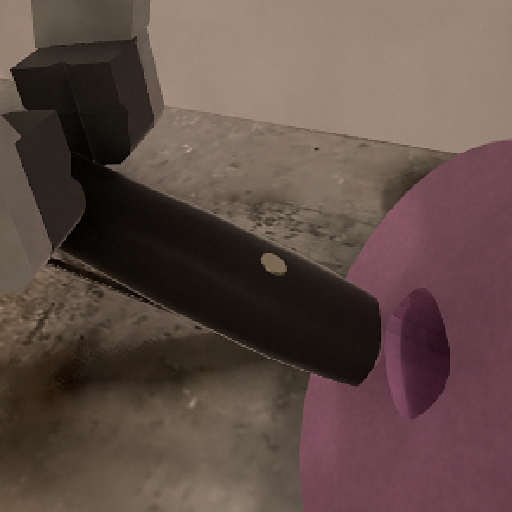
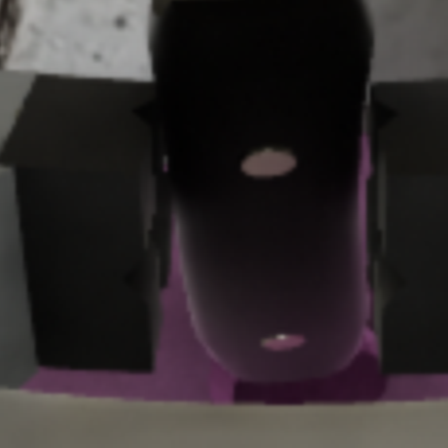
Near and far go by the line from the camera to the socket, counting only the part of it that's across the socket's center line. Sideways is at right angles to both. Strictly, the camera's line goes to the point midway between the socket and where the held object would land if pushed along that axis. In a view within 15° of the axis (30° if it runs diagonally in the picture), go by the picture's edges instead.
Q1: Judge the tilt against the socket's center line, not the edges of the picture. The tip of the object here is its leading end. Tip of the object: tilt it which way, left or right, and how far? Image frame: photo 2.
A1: 9° to the right
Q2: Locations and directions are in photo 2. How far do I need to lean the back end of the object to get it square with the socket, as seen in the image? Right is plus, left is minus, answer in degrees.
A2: -9°
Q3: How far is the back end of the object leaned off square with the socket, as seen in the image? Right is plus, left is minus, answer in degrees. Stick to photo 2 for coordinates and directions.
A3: 9°
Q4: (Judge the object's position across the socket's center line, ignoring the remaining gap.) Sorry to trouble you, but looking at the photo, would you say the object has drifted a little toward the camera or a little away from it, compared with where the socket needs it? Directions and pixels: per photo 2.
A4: away
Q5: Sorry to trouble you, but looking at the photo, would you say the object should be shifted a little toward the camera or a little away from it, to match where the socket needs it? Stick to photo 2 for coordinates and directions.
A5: toward
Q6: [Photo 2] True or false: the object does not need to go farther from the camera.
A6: True
